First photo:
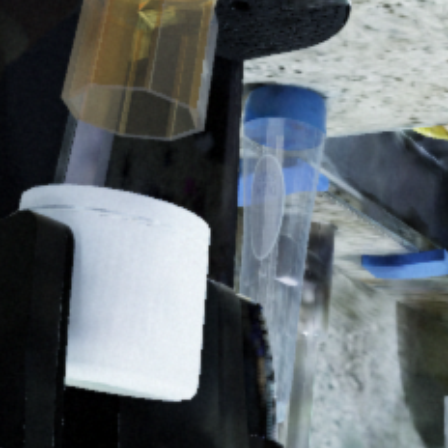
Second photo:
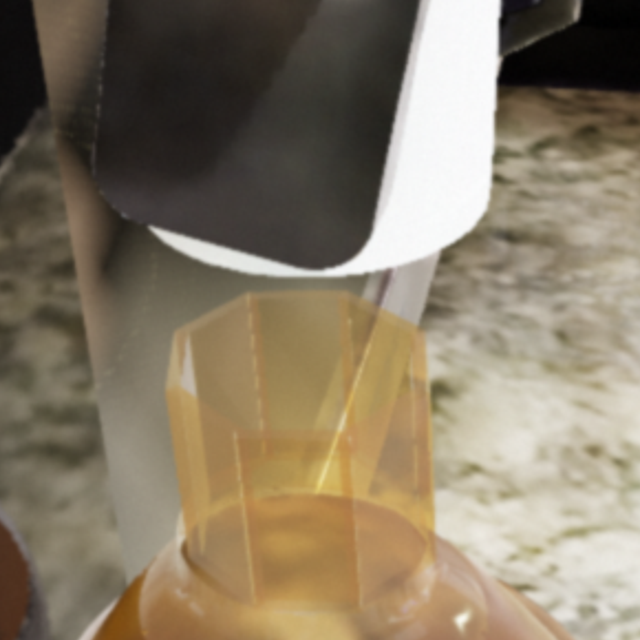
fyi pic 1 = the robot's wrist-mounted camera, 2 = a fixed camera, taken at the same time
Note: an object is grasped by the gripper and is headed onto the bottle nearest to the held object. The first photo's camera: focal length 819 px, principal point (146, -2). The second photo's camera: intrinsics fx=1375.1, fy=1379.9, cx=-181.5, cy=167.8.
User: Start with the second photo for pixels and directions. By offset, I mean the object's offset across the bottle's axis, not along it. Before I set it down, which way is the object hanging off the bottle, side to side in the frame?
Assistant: Right
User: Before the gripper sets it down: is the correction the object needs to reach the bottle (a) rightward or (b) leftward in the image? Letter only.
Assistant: b
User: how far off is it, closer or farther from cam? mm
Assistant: farther, 1.1 mm
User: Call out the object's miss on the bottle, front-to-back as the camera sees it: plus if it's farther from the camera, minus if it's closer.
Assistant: +1.1 mm
